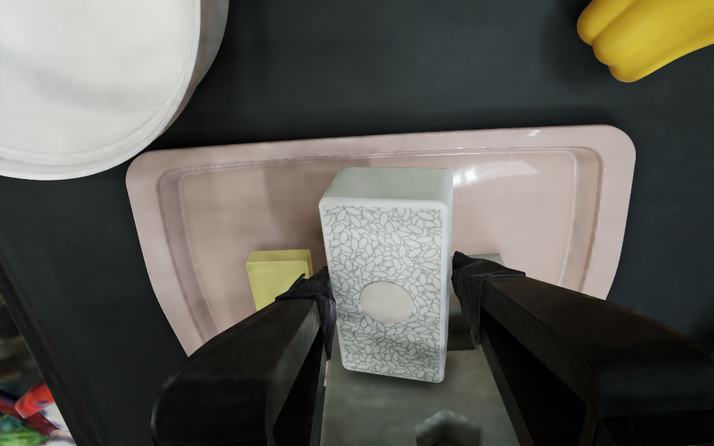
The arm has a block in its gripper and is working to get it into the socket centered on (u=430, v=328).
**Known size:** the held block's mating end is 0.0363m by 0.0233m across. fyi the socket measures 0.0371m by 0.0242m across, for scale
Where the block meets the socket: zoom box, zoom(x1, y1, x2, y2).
zoom(200, 6, 640, 446)
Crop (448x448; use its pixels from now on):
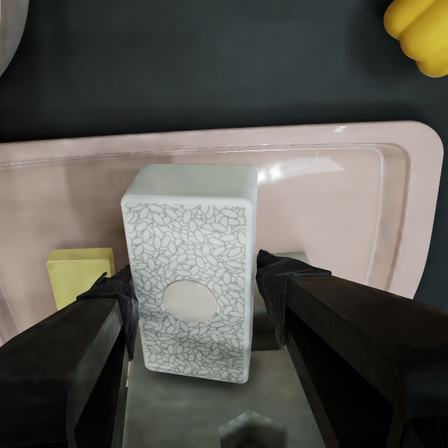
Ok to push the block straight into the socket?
No. Turn the block 13 degrees counterclockwise, as seen from its back end. Shift the block 13.3 mm right and 15.5 mm away from the camera. Then guide it straight in.
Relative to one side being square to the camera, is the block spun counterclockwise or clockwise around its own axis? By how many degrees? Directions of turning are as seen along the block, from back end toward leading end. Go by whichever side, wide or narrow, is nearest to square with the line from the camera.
12 degrees clockwise
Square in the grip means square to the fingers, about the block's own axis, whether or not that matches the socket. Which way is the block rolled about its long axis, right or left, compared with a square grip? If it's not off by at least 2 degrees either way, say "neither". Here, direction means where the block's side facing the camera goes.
left
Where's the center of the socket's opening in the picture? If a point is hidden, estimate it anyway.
[235, 328]
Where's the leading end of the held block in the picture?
[200, 353]
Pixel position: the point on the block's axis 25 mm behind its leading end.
[197, 301]
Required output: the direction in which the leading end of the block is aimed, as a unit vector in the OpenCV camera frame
[0.09, 0.85, 0.51]
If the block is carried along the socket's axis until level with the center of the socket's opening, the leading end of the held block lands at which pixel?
[201, 358]
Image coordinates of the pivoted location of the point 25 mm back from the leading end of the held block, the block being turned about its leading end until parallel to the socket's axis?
[197, 301]
